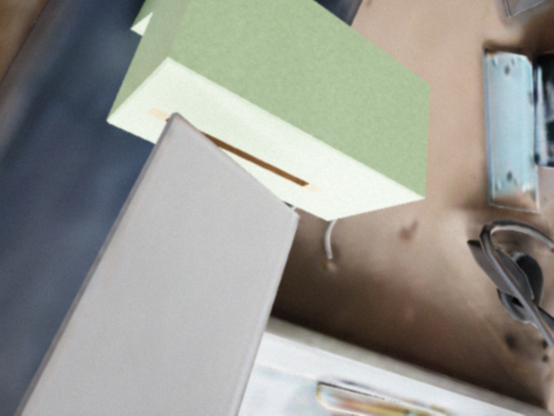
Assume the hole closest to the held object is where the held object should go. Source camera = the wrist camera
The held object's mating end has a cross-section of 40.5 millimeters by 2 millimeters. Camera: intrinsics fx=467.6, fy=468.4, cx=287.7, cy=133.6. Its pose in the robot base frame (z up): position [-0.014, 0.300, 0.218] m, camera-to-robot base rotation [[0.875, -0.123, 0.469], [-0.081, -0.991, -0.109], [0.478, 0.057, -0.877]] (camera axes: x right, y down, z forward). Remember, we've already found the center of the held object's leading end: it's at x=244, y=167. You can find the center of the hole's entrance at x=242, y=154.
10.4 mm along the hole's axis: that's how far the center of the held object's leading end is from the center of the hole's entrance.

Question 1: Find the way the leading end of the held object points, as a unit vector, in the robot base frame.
[0.58, 0.74, -0.33]
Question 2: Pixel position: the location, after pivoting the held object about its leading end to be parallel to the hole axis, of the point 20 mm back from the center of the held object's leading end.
x=220, y=261
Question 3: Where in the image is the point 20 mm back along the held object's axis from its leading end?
x=208, y=258
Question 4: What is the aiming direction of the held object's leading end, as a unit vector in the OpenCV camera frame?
[0.29, -0.83, 0.48]
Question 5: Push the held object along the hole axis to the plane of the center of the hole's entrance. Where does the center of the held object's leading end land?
x=254, y=124
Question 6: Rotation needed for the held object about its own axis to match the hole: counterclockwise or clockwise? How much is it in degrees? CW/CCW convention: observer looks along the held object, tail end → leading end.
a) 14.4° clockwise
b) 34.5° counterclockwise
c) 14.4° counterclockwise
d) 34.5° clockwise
c
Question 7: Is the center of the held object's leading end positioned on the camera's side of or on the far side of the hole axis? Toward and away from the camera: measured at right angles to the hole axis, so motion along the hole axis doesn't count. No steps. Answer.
Camera's side
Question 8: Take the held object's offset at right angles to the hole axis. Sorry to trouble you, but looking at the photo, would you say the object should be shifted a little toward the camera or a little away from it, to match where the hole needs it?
away
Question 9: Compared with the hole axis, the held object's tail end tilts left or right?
Left
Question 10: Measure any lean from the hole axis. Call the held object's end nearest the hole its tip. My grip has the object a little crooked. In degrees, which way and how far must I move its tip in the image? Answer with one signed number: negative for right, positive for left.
6.7°
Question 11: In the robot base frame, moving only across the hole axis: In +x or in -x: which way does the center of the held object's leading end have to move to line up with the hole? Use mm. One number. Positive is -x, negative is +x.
-2
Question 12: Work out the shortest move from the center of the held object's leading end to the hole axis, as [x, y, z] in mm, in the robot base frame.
[2.4, -8.4, -14.3]
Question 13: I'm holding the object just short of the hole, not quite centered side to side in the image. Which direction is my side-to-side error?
Rightward.
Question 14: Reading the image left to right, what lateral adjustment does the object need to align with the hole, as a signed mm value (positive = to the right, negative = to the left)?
-1 mm
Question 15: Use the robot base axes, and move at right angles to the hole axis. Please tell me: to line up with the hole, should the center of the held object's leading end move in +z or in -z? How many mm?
14 mm -z
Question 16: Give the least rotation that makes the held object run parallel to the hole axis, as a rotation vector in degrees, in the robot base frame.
[-1, 4, 6]
